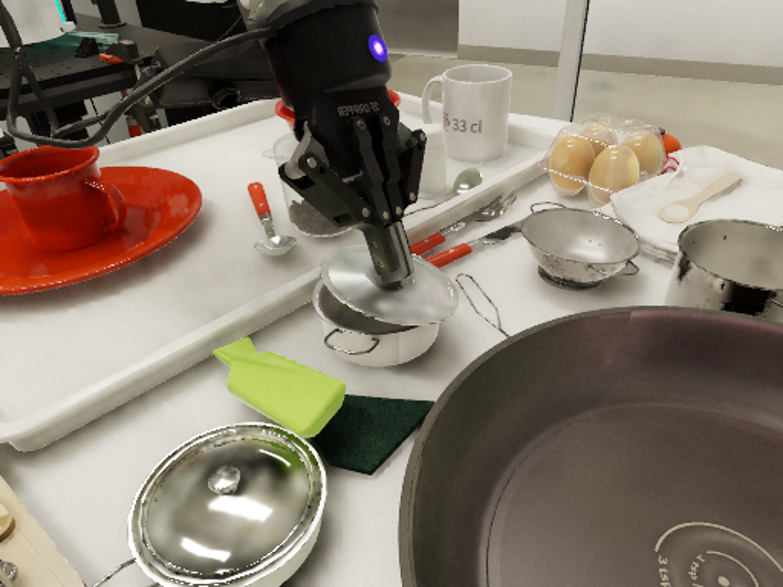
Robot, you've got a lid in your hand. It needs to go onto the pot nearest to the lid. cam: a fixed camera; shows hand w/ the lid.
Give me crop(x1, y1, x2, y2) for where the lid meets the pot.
crop(280, 110, 550, 380)
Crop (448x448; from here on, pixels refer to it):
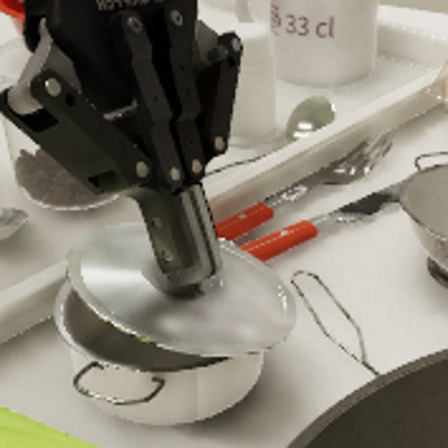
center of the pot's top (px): (165, 301)
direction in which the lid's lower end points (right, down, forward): [-0.24, 0.82, 0.51]
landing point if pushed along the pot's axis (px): (184, 320)
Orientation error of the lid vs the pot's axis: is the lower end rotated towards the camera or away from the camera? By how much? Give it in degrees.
2.7° towards
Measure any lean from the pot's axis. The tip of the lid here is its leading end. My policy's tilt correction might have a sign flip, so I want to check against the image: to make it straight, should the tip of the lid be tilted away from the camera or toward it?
The tip should be tilted away from the camera.
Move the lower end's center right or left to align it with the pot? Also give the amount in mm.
7.9 mm left
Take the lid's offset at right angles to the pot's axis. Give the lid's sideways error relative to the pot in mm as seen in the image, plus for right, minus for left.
+7.9 mm
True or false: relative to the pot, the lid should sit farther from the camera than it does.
True
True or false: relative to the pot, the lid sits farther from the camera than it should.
False
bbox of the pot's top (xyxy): [53, 242, 277, 371]
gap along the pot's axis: 17.9 mm
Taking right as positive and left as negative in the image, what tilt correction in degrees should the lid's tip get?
16.6°
